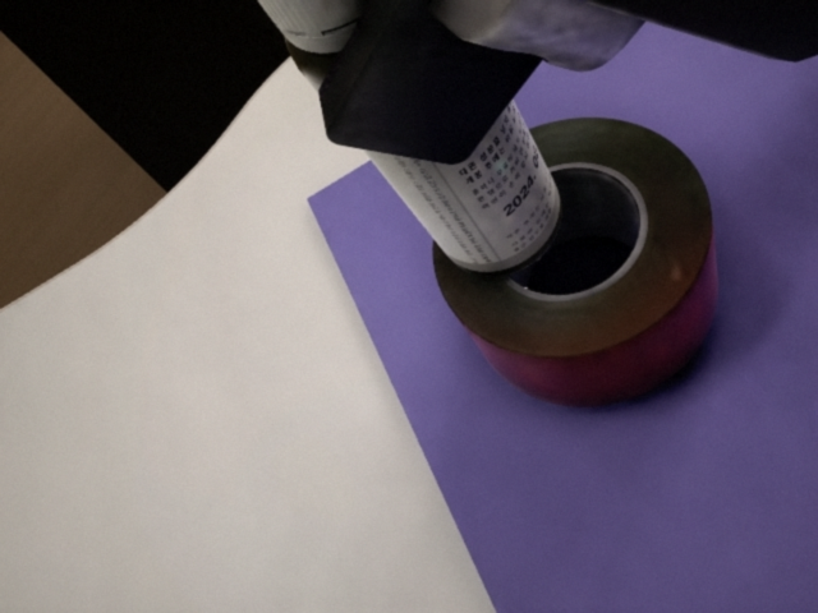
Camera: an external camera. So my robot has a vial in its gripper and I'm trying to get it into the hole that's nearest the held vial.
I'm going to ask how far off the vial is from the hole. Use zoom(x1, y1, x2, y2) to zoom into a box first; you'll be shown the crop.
zoom(330, 10, 730, 410)
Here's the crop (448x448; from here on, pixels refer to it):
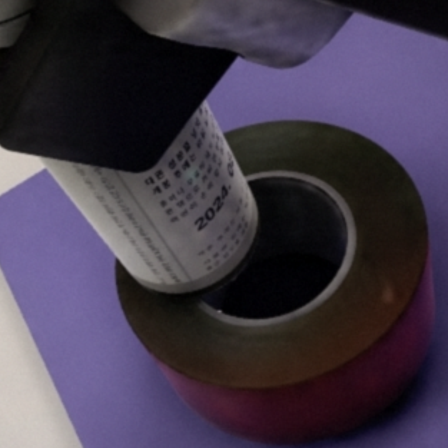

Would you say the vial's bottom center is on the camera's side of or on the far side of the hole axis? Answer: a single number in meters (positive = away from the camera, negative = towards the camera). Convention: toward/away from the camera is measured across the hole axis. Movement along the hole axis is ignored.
0.0059

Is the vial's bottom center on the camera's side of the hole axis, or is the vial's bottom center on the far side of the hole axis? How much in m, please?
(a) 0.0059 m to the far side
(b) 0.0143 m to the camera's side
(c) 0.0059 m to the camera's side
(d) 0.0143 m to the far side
a

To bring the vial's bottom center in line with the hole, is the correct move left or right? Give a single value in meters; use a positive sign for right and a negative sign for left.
0.0100

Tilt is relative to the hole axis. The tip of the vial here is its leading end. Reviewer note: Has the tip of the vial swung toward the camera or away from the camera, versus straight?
The tip has swung 2° away from the camera.

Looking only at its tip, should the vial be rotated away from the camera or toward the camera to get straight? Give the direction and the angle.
Toward the camera, 2°

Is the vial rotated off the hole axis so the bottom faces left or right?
right

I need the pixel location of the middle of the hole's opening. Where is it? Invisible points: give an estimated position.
(263, 245)

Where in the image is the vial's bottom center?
(193, 238)

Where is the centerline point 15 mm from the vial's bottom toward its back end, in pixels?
(164, 192)

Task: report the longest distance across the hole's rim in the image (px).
165 px

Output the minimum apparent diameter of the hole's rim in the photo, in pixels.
135 px

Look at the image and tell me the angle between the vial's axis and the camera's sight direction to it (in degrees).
34°

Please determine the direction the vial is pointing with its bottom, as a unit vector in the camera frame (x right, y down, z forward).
[0.39, 0.40, 0.83]

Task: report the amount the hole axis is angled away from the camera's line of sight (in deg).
34°

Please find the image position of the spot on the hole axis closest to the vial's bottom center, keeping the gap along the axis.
(261, 240)

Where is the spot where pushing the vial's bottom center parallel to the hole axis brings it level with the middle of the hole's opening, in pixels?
(196, 244)

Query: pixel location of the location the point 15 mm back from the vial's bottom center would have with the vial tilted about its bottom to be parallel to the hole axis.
(168, 188)
